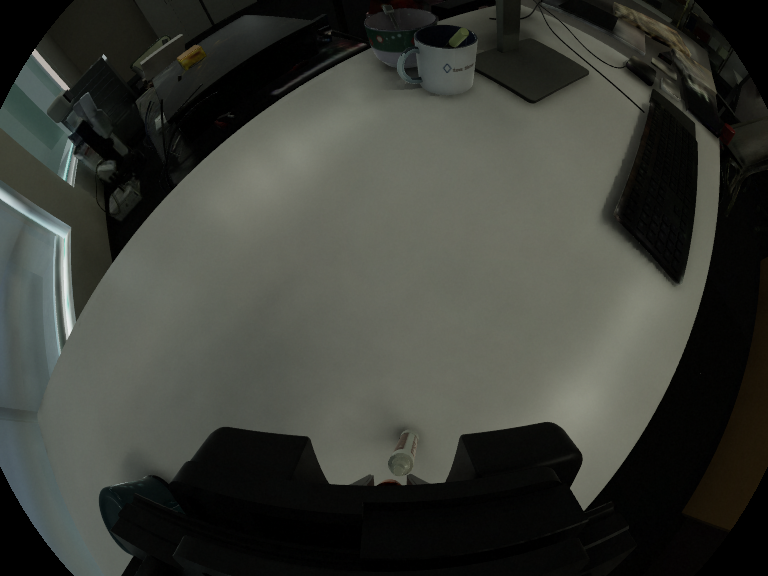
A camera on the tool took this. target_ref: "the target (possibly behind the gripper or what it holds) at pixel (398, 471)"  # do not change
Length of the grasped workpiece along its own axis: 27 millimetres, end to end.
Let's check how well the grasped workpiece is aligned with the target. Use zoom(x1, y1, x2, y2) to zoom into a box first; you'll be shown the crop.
zoom(340, 440, 440, 540)
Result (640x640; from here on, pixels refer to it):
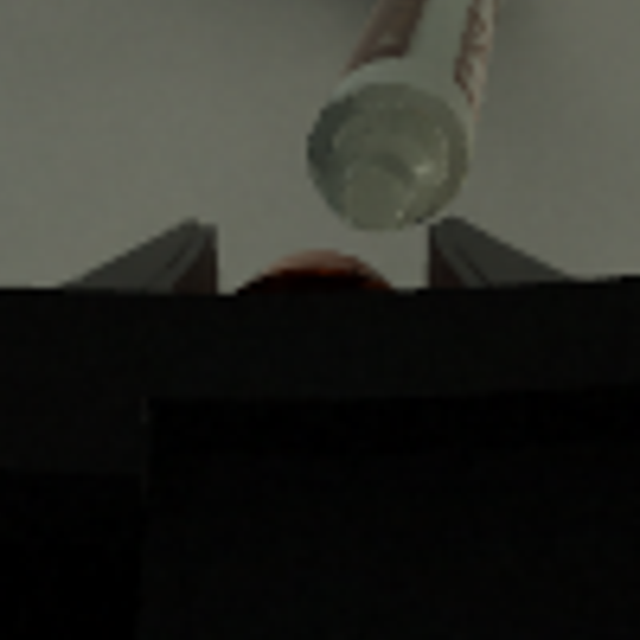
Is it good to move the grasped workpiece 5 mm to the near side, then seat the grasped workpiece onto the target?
Not yet. Tilt the grasped workpiece's back end 10 degrees to the far side, pivoting on its leading end. Then make that move, and guide it straight on.
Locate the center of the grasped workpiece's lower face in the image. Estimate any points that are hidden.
(322, 328)
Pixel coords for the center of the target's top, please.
(373, 200)
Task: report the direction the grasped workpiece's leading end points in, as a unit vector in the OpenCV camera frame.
[0.08, 0.46, 0.88]
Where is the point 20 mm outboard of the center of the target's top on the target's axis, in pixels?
(358, 267)
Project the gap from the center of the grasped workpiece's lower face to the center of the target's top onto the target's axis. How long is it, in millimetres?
23 mm
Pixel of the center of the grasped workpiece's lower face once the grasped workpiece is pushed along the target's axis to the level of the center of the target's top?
(344, 245)
